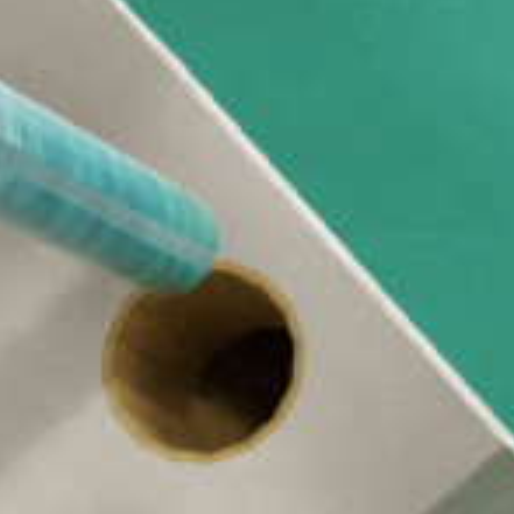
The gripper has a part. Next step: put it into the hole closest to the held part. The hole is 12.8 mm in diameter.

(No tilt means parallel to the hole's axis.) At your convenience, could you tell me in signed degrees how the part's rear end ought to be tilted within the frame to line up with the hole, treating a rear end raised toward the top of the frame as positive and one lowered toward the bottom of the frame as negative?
+4.1°
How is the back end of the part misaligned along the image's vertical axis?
Tilted down
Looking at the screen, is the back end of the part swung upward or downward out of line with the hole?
downward
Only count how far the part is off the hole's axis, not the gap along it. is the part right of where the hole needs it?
no
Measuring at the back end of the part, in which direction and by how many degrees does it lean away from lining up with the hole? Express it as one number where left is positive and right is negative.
+1.5°
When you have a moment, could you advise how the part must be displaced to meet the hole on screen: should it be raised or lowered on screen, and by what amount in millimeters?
Lowered, 8 mm
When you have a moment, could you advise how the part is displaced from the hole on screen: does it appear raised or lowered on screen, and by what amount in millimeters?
Raised, 8 mm
